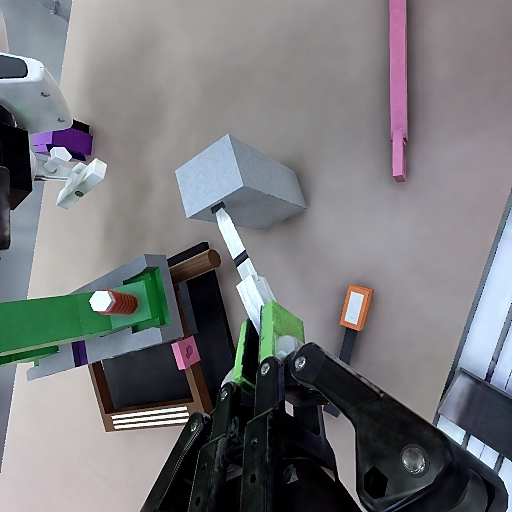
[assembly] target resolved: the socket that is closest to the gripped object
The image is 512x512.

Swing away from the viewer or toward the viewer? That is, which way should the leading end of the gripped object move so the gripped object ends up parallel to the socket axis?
toward
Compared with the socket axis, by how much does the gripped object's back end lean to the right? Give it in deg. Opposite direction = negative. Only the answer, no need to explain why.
7.3
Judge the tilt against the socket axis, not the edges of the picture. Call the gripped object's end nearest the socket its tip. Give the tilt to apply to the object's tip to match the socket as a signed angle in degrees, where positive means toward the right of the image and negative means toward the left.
+7.3°
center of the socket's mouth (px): (217, 207)
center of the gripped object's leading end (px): (219, 212)
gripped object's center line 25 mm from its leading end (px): (232, 241)
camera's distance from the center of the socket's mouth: 21.3 cm
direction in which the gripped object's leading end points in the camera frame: [-0.39, -0.79, 0.47]
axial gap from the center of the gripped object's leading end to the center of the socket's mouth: 3 mm
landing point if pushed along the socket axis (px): (218, 207)
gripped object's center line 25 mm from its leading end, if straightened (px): (229, 247)
